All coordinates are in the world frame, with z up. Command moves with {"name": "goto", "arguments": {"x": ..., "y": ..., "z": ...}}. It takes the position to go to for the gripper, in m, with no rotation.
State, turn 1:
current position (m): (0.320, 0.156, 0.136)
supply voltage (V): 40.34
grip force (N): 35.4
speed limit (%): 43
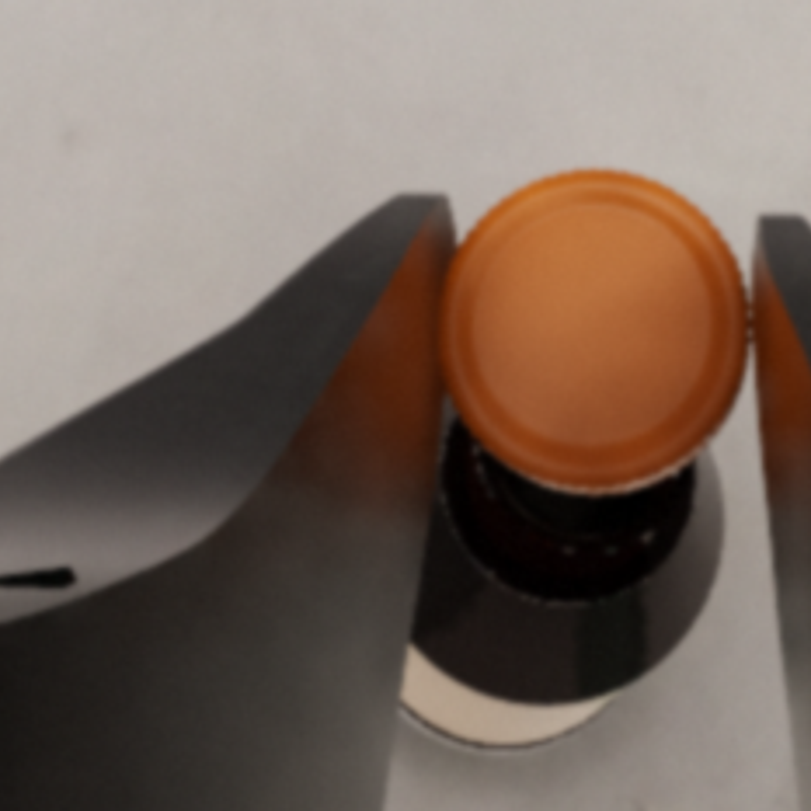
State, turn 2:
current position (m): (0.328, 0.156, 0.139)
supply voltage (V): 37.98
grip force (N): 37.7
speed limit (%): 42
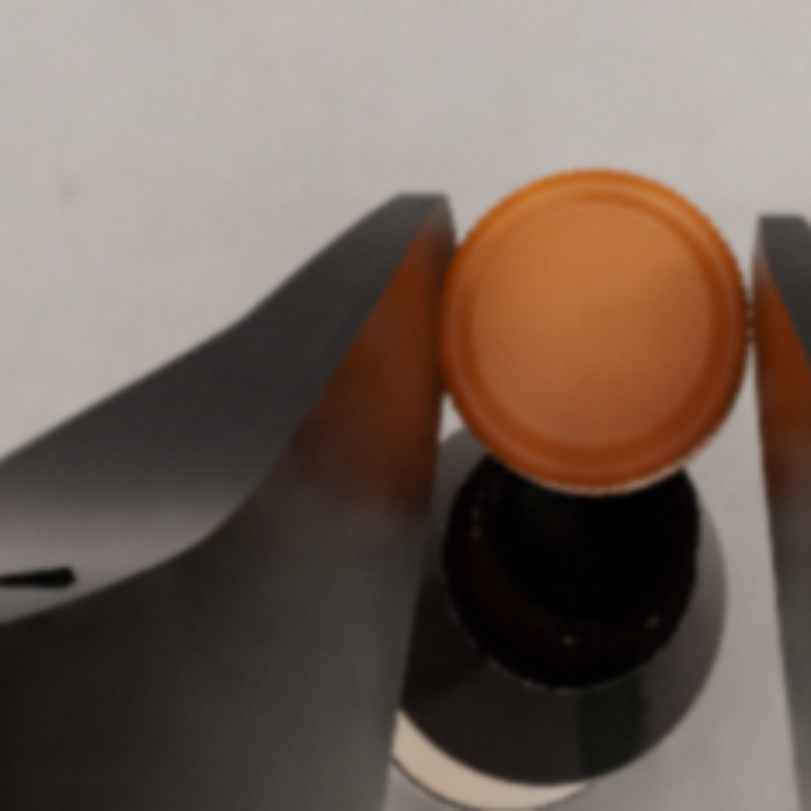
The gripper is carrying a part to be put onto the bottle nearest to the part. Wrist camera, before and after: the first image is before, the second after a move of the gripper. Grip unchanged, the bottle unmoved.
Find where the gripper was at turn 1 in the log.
(0.320, 0.156, 0.136)
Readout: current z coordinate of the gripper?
0.139
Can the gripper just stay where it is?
{"name": "goto", "arguments": {"x": 0.328, "y": 0.156, "z": 0.139}}
